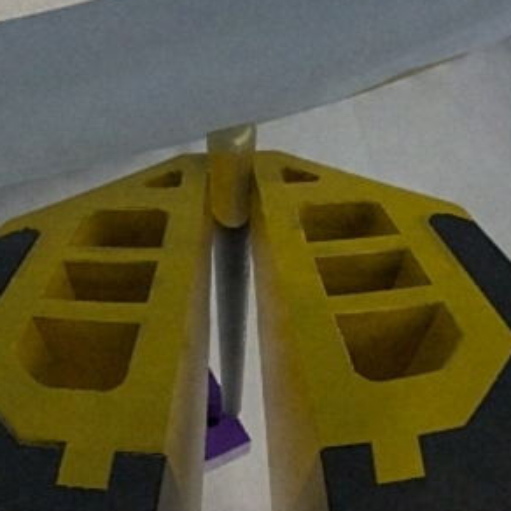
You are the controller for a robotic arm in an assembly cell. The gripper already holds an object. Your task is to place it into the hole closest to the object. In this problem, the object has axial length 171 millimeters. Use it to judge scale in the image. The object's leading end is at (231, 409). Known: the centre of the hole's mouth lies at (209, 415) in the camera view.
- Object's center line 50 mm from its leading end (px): (232, 375)
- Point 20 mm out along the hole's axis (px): (207, 405)
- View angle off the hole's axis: 11 degrees
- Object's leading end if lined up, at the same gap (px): (209, 413)
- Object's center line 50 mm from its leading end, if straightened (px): (230, 378)
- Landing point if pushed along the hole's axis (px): (231, 411)
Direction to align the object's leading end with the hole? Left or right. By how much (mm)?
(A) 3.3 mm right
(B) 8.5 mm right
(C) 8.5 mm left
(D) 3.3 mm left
C
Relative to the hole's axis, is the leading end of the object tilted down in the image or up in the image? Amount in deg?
Down, 1 degree
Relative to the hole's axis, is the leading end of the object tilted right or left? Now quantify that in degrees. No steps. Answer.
Left, 1 degree
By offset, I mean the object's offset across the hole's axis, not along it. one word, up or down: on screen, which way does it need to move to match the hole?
down
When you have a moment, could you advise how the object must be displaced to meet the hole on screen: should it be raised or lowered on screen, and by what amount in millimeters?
Lowered, 1.2 mm
